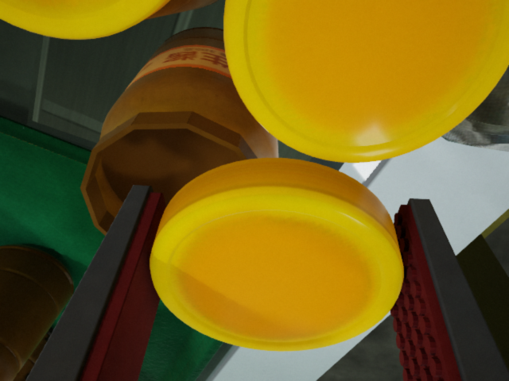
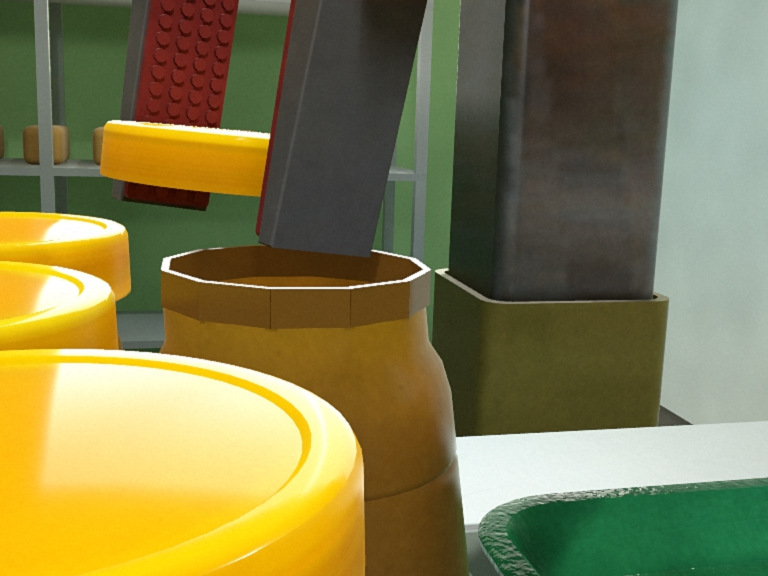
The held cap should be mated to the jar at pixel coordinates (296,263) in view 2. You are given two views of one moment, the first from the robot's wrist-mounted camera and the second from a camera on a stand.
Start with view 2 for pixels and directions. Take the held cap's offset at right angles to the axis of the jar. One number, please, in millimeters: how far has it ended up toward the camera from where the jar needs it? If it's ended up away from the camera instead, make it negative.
-25.4 mm

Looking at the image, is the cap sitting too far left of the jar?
Yes

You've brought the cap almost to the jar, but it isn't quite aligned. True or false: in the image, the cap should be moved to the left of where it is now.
False

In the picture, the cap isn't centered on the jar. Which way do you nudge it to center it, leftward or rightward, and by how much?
Rightward, 11.3 mm

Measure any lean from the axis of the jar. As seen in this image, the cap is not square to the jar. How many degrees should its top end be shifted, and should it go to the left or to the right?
3.9 degrees, to the left

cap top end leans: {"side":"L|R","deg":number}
{"side":"R","deg":3.9}
